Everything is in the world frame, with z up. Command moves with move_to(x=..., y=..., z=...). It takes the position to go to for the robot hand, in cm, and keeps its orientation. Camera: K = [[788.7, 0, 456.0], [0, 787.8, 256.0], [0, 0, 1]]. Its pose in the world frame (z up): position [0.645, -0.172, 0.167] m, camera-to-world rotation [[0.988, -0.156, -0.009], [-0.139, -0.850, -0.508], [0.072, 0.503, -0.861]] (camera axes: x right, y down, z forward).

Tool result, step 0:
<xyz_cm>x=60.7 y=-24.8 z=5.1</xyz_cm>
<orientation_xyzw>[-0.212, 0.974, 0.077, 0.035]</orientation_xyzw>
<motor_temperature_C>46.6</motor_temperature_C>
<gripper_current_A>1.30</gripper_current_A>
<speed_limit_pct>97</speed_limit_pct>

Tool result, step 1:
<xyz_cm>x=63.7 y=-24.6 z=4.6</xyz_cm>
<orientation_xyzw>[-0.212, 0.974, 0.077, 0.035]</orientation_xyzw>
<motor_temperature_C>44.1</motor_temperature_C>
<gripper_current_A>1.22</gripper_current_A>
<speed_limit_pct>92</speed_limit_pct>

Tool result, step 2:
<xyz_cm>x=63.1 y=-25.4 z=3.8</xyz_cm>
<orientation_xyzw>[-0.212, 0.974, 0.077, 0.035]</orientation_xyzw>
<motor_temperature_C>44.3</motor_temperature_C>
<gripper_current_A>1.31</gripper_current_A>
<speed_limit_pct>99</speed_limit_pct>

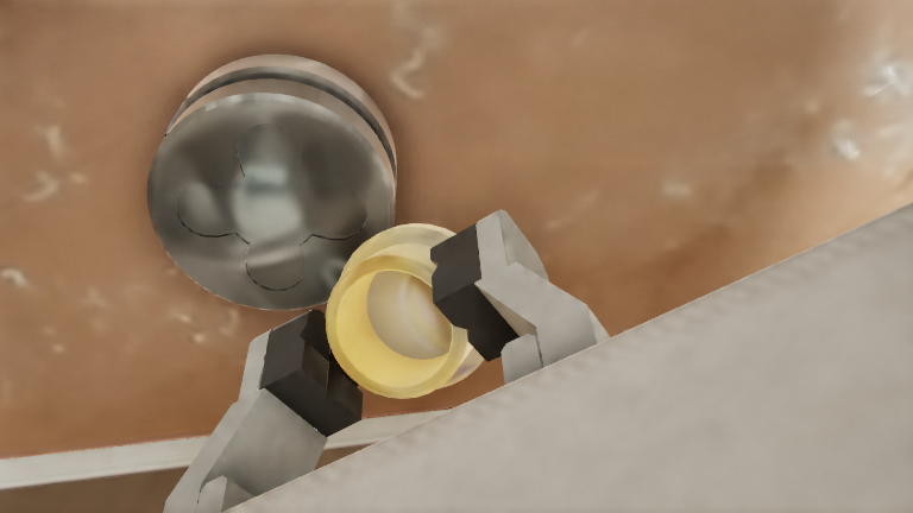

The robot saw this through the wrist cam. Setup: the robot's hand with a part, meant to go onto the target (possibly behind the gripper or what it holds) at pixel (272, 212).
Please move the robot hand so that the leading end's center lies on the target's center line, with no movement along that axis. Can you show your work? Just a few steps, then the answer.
Now at x=63.1 y=-25.4 z=3.8
Move by x=-2.7 y=2.1 z=0.0
x: 63.1 - 2.7 = 60.4
y: -25.4 + 2.1 = -23.3
z: 3.8 + 0.0 = 3.8
Answer: move_to(x=60.4, y=-23.3, z=3.8)
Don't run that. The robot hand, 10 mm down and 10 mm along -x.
move_to(x=62.1, y=-25.4, z=2.8)
